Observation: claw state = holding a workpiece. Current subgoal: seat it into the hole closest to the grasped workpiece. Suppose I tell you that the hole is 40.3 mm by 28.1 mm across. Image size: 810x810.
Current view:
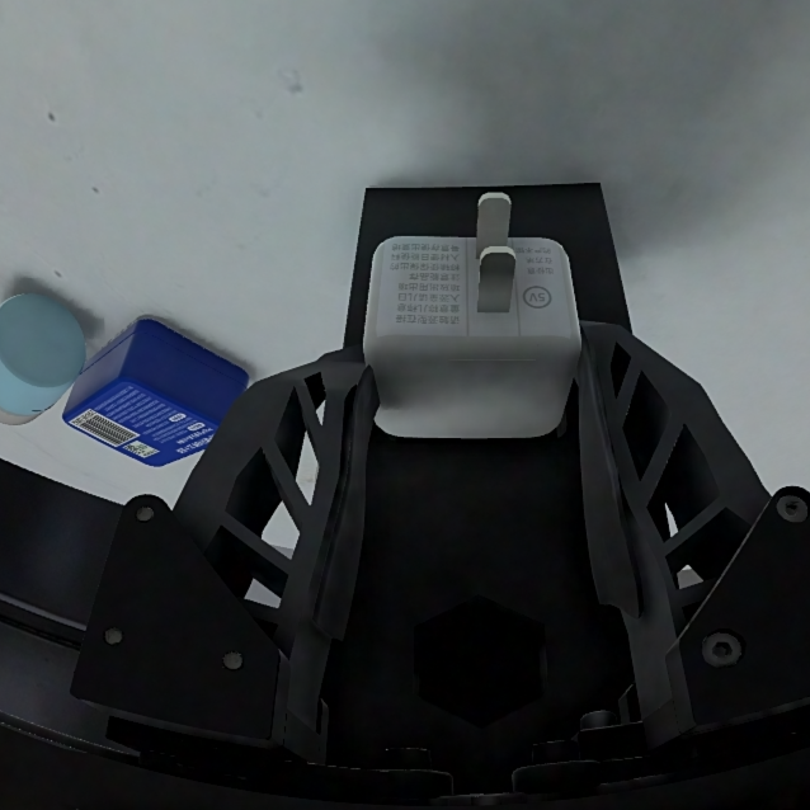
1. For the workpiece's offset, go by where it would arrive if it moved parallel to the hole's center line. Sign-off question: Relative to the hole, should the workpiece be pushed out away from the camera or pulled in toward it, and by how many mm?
Out away from the camera, 3.0 mm
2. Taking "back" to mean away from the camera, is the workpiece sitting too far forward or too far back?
too far forward
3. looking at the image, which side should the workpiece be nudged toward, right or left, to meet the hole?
right
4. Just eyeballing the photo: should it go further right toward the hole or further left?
It should go further right.
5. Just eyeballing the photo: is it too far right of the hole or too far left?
It's too far left.
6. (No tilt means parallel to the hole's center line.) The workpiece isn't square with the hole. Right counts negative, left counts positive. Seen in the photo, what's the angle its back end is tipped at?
-3.2°
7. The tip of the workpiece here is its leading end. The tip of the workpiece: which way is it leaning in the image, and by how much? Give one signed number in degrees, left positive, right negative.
3.2°
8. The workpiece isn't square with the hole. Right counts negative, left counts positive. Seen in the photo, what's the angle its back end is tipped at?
-3.2°
